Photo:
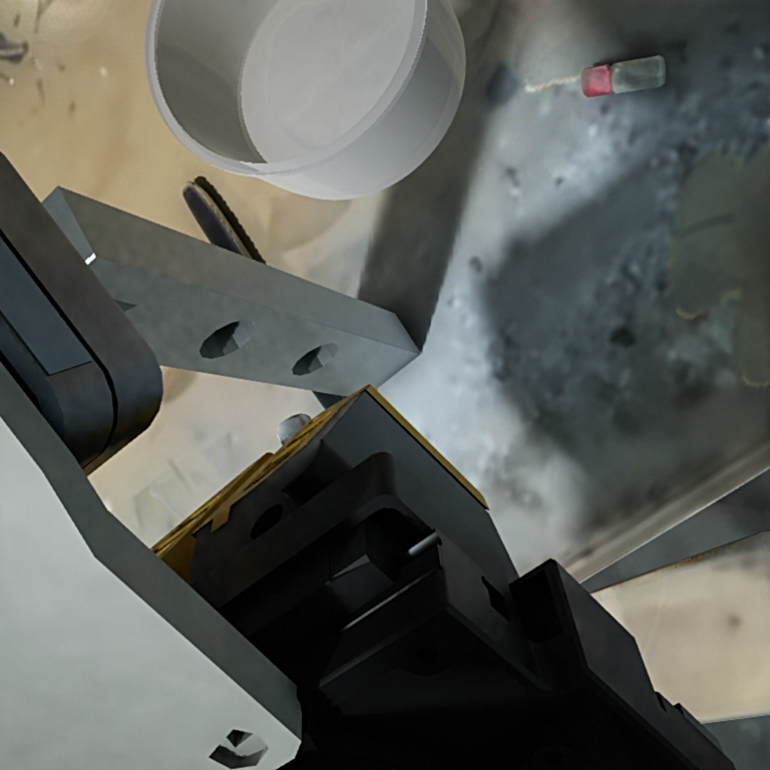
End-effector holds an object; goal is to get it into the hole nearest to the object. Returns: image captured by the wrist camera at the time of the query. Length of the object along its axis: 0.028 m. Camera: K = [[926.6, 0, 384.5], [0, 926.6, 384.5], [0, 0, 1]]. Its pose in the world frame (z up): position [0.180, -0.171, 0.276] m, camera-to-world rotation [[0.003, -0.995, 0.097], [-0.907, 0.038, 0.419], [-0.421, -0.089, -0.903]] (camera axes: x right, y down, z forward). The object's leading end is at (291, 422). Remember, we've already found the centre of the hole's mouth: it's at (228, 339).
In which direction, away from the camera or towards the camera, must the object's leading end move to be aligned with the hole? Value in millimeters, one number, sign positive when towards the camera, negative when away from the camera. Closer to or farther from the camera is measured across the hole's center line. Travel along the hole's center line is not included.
-0.5
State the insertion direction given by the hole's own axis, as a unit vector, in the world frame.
[0.83, 0.56, 0.00]
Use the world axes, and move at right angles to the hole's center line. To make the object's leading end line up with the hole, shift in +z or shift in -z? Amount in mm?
+z, 0.8 mm
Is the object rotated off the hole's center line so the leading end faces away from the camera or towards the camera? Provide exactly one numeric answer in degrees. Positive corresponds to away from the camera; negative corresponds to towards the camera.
0.4
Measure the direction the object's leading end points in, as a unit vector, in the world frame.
[0.84, 0.54, -0.02]
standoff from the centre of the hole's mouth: 25.0 mm
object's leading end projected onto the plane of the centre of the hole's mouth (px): (239, 332)
